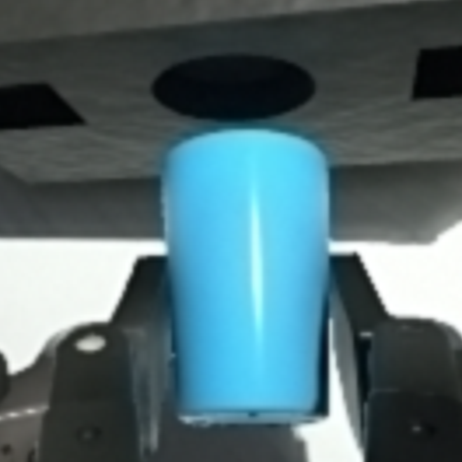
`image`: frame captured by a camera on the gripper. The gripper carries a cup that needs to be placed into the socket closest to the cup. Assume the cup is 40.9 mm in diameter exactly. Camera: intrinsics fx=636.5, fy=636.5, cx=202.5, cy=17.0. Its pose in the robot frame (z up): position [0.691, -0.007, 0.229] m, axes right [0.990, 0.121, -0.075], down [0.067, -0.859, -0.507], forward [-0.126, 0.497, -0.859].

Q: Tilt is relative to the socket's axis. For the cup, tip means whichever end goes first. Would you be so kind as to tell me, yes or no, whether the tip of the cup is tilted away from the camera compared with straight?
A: Yes
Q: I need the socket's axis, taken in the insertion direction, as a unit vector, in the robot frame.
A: [-0.12, 0.99, 0.00]
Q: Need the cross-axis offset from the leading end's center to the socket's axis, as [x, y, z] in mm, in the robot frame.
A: [-2.0, -0.2, 6.7]
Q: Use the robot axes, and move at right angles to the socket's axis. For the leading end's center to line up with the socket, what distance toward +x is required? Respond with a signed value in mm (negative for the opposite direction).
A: -2
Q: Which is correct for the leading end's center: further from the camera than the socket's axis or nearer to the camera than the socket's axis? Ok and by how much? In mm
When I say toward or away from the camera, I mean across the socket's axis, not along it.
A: Further, 7 mm
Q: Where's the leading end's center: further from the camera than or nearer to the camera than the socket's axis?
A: Further
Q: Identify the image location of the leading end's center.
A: (243, 167)
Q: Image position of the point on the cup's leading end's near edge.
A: (243, 128)
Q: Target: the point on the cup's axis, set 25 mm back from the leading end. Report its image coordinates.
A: (247, 270)
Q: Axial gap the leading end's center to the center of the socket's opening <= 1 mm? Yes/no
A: No
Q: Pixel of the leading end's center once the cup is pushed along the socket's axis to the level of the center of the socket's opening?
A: (241, 101)
